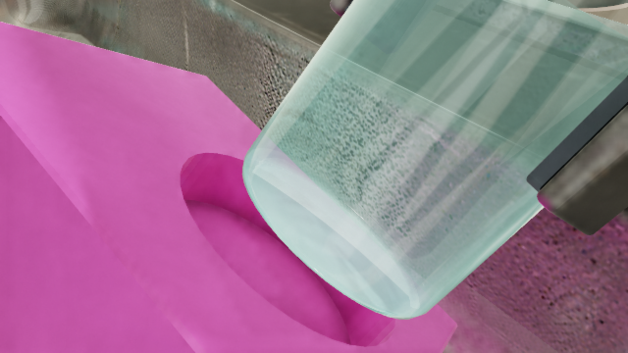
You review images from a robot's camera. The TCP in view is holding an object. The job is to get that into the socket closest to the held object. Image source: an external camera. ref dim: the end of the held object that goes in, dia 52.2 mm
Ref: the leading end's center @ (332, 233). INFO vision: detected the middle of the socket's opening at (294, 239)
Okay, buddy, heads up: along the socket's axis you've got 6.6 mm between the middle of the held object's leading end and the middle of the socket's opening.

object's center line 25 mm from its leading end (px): (408, 147)
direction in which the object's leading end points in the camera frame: [-0.62, 0.74, 0.26]
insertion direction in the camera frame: [-0.62, 0.74, 0.27]
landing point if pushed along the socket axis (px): (313, 255)
